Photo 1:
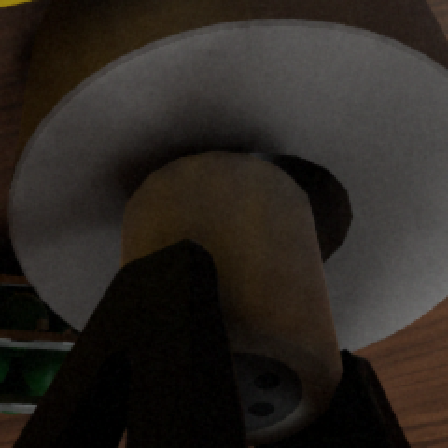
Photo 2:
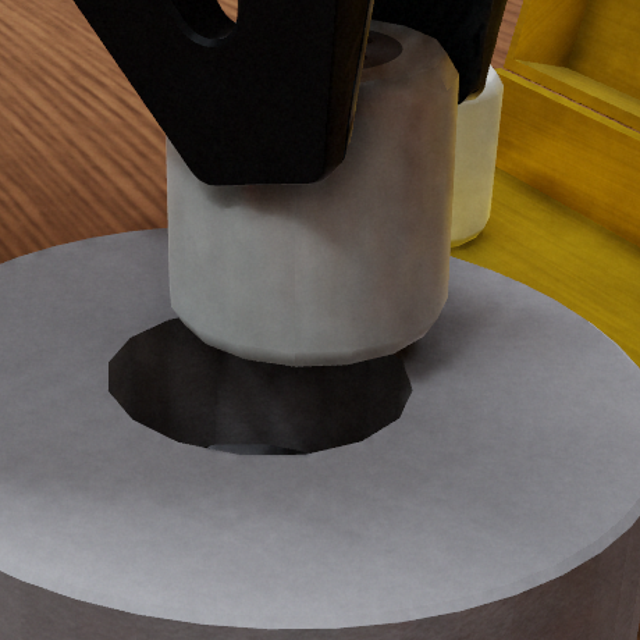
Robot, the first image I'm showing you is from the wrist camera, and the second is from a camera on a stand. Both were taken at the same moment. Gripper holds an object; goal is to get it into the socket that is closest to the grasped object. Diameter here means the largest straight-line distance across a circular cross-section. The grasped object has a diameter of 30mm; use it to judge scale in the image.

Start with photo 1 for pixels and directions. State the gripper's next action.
Move the object 6.5 mm right and 8.0 mm farther from the camera. Then push it straight in.
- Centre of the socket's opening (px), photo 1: [257, 223]
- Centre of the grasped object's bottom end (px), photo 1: [216, 211]
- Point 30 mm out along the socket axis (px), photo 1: [285, 394]
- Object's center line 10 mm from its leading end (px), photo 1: [220, 264]
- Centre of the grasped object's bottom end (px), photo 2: [306, 311]
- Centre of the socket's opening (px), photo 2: [258, 376]
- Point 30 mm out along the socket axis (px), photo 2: [270, 107]
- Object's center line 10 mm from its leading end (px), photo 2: [307, 227]
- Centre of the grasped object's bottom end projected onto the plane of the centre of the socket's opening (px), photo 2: [304, 339]
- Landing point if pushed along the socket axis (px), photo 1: [214, 194]

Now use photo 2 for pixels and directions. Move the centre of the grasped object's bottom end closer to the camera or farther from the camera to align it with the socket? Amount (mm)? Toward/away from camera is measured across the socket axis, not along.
9.1 mm closer

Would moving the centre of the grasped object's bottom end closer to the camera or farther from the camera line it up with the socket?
Closer
